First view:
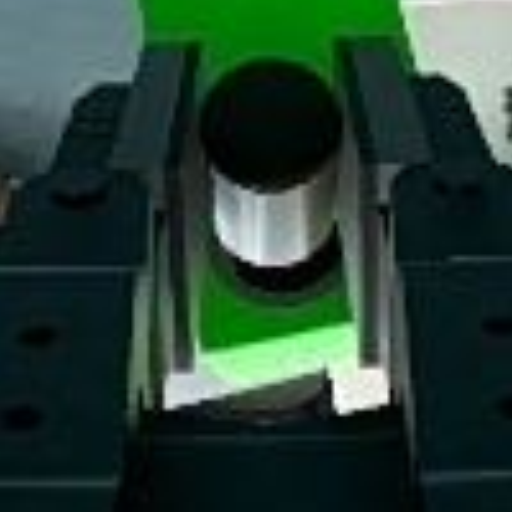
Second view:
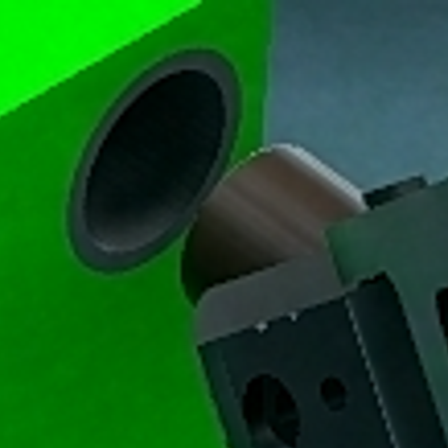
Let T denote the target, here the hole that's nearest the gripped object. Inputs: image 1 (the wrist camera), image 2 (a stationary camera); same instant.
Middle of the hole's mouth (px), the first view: x=282, y=231
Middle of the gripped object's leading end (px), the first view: x=273, y=205
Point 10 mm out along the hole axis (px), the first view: x=275, y=213
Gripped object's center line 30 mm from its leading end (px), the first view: x=270, y=132
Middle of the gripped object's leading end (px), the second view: x=250, y=229
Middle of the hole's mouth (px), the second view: x=154, y=161
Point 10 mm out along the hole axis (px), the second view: x=243, y=216
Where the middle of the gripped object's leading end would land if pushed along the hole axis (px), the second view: x=154, y=169
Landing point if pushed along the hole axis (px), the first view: x=280, y=225
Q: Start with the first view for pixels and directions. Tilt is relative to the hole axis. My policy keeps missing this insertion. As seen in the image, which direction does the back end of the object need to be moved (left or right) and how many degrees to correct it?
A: Left, 4 degrees
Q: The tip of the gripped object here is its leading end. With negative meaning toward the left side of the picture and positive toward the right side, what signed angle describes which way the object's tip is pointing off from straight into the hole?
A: -4°
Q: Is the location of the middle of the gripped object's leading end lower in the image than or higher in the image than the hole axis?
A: Higher
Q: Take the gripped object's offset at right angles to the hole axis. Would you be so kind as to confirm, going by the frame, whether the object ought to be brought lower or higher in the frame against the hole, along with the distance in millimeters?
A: Lower, 0.8 mm
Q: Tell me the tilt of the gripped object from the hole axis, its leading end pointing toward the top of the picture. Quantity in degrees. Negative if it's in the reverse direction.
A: 0
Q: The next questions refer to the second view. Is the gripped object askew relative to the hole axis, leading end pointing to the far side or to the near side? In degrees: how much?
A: Far side, 4 deg
